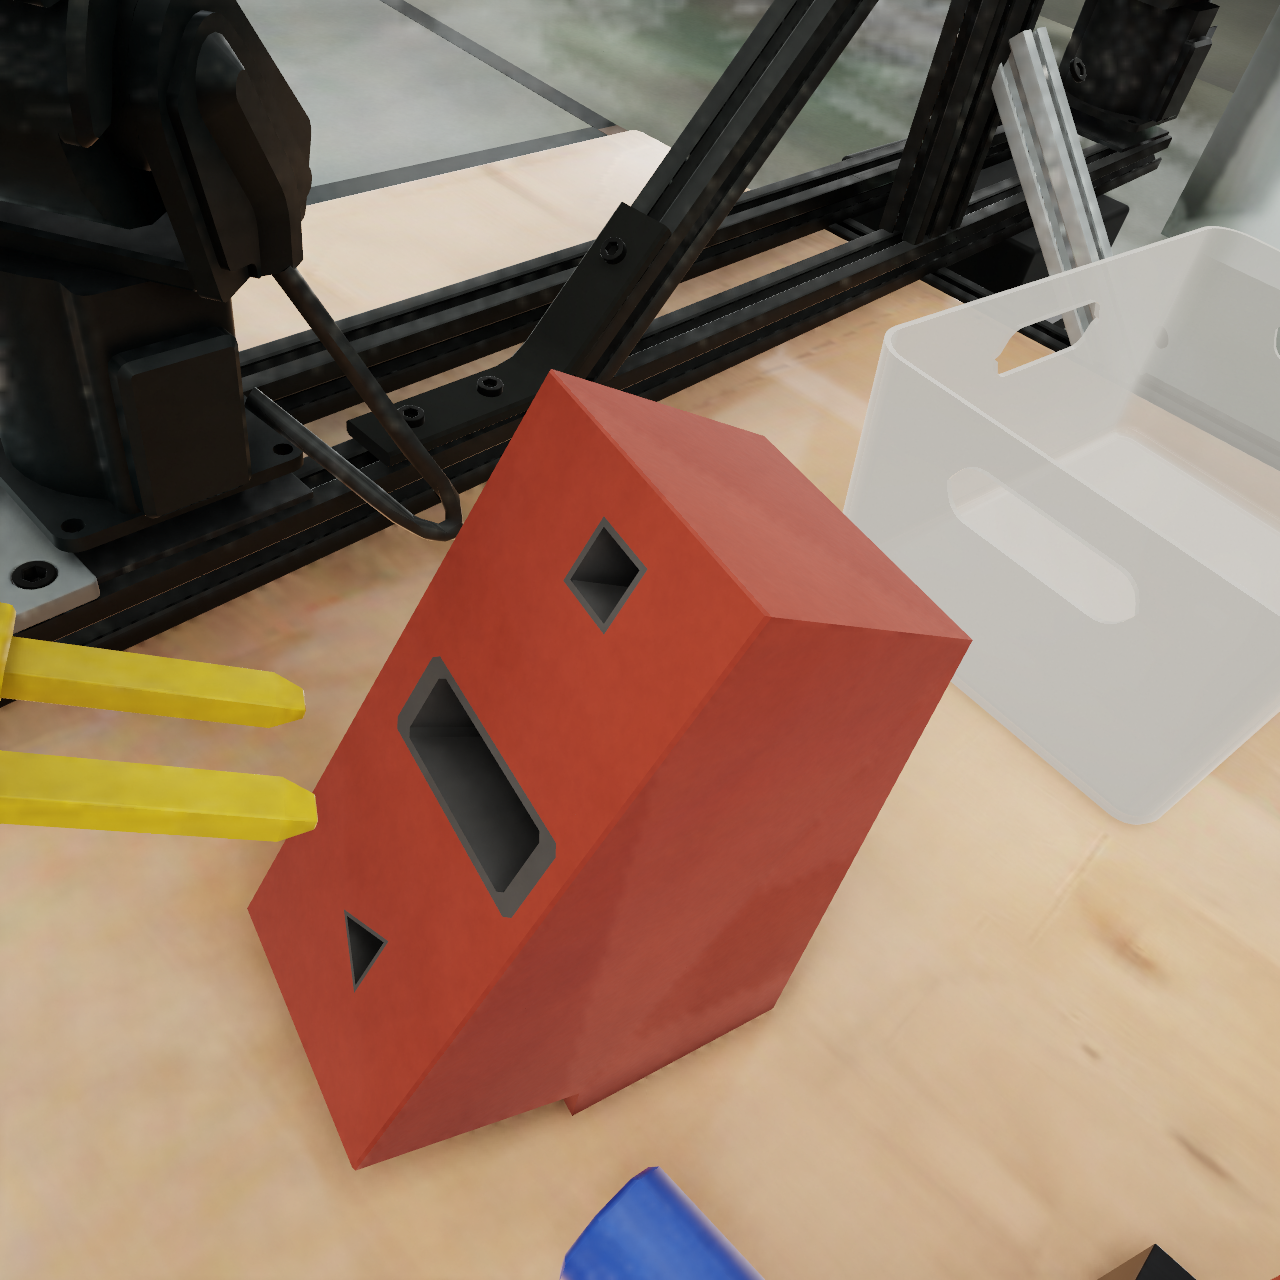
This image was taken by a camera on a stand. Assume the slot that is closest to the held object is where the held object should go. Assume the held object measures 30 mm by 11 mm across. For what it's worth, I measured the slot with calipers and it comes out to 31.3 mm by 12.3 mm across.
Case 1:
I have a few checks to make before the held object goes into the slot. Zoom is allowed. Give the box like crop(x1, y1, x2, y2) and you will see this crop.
crop(0, 470, 770, 1240)
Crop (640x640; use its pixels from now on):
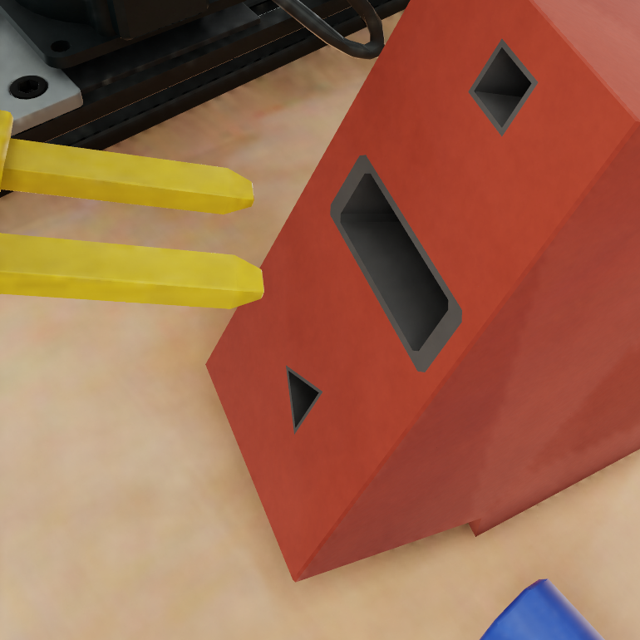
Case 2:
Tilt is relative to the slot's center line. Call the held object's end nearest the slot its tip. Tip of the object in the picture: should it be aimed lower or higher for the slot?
higher
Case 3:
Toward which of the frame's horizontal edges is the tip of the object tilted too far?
Toward the bottom edge
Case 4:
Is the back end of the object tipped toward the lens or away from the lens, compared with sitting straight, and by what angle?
Away from the lens, 17°
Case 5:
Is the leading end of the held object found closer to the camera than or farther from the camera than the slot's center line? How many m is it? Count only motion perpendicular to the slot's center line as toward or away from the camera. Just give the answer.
Closer, 0.004 m
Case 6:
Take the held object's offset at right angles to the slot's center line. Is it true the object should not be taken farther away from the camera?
No
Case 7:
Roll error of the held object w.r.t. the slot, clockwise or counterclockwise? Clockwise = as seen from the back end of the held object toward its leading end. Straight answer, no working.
Counterclockwise
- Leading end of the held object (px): (257, 236)
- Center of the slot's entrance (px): (390, 258)
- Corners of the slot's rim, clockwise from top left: (367, 168), (451, 305), (415, 355), (337, 218)
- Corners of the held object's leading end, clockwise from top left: (253, 177), (266, 291), (261, 304), (249, 189)
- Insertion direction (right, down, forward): [0.68, 0.05, 0.73]
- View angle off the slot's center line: 52 degrees
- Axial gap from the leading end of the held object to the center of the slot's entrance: 0.027 m
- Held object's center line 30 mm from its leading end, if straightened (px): (31, 242)
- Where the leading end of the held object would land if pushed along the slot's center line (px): (405, 232)
